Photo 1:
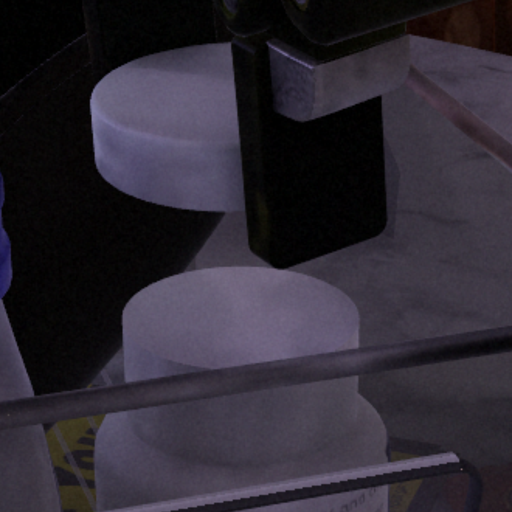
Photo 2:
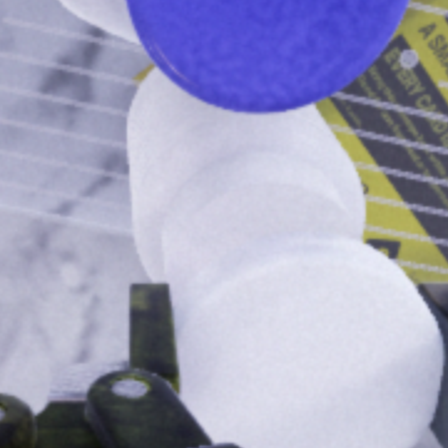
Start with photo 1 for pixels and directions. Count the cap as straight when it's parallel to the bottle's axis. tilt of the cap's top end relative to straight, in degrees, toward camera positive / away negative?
+2°
